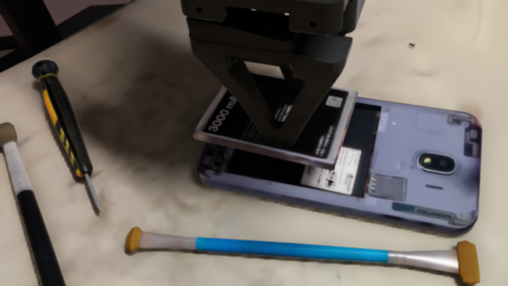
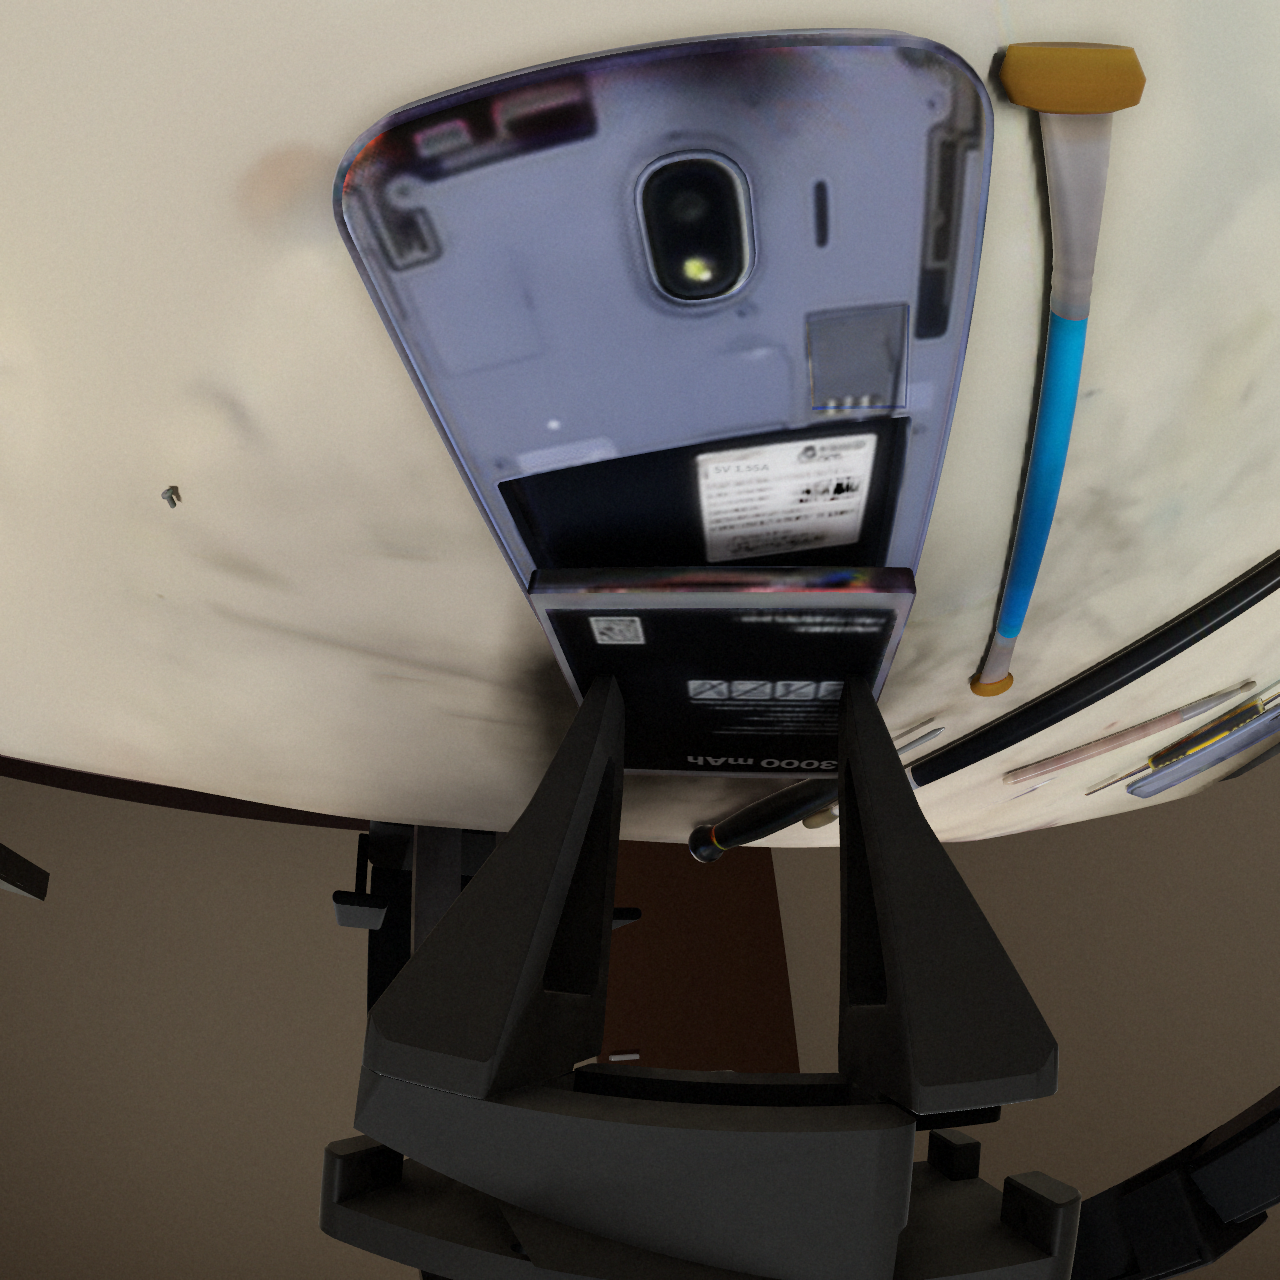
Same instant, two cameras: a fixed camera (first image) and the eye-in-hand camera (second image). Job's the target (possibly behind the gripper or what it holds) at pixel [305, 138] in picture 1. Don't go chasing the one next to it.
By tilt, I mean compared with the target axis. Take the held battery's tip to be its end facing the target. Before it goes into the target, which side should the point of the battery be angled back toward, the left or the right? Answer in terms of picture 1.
It should be angled back toward the right.
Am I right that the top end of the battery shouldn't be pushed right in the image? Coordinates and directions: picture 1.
Yes
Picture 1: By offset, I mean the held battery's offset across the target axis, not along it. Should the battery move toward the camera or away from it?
toward
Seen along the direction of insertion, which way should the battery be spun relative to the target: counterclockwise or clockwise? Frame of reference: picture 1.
It should be spun counterclockwise.
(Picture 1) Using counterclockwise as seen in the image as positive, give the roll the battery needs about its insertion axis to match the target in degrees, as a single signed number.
2
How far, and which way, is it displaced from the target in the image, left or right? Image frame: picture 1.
15 mm left
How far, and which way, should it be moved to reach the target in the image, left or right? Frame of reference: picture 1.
15 mm right
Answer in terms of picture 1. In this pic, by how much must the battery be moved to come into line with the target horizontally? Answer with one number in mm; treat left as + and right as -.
-15 mm
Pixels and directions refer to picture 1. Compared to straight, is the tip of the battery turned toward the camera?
Yes
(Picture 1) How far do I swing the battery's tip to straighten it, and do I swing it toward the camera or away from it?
8°, away from the camera
